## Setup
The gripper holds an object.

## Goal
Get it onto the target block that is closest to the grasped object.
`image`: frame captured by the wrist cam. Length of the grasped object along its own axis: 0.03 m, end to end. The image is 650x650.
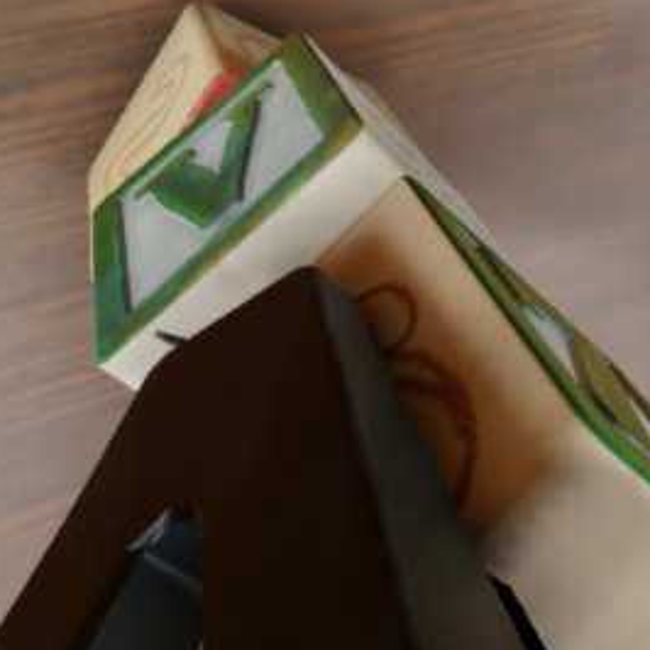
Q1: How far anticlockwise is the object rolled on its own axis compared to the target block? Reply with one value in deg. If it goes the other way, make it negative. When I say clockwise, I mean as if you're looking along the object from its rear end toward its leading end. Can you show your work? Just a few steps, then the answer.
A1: Across its leading end, its midline runs from (241, 556) to (520, 275)
Matched to the target block, that would run from (236, 553) to (524, 279)
So it's rolled about 2° anticlockwise
Answer: 2

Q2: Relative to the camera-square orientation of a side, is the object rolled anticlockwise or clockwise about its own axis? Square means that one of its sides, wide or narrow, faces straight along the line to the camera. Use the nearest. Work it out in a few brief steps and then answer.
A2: Across its leading end, its midline runs from (241, 556) to (520, 275)
Square to the camera, that would run from (197, 515) to (550, 322)
So it's rolled about 22° anticlockwise
Answer: anticlockwise

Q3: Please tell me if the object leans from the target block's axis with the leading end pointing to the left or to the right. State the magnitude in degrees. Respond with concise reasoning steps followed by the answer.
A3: Leading end at (383, 413)
10 mm back along its center line: (424, 502)
If it were straight, that would be at (422, 503)
The difference has a component of 2.4 px to the right
At about 15.02 px/mm, that's 2.4 / 15.02 = 0.2 mm
Its rear end leans asin(0.2 / 10) = 1° that way, so its leading end points to the left
Answer: left, 1°

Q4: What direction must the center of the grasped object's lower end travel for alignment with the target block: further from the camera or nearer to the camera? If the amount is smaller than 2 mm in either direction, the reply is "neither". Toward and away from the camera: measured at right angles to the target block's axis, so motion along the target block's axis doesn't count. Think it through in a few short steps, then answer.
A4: Leading end at (383, 413), target block at (349, 343)
Gap along the axis ≈ 13.2 mm
Pushed straight on, it lands at (343, 321)
Its miss has a component of 22.5 px nearer to the camera
Scale that way ≈ 9.02 px/mm
Offset = 22.5 / 9.02 = 2.5 mm
Answer: further

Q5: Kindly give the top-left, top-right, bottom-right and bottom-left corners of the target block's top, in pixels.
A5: (91, 370), (364, 125), (558, 322), (336, 532)

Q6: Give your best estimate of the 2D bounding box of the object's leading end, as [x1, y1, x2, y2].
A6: [83, 163, 619, 624]

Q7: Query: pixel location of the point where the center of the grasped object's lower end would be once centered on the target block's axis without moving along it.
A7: (389, 437)
